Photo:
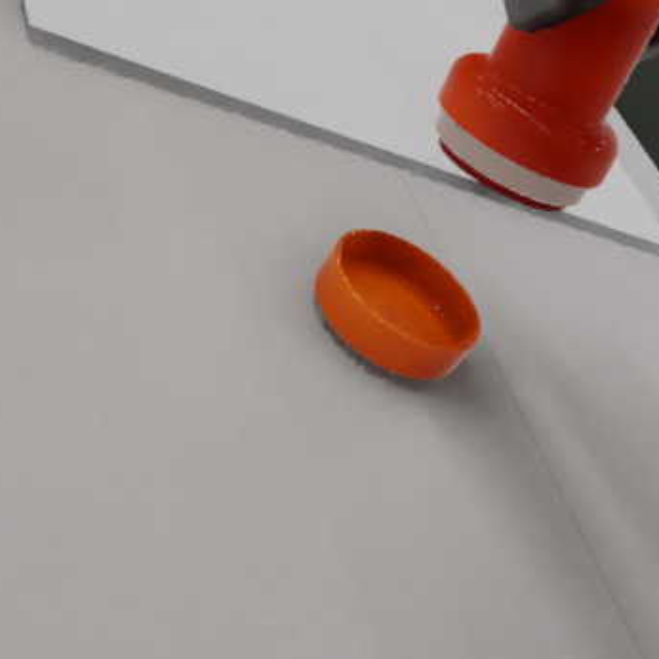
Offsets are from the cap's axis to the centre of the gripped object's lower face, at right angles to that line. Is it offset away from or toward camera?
Away
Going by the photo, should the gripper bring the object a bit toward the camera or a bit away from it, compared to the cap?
A bit toward the camera, 2.0 mm.
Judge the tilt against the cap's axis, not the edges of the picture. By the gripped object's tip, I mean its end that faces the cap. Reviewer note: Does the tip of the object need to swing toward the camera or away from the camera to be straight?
The tip needs to swing 5° away from the camera.
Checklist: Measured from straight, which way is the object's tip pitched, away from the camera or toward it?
The tip is pitched 5° toward the camera.
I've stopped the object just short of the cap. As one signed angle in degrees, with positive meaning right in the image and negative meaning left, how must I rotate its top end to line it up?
9°
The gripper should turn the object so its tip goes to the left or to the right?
So the tip goes to the left.
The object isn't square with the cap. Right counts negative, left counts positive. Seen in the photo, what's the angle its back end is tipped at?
9°
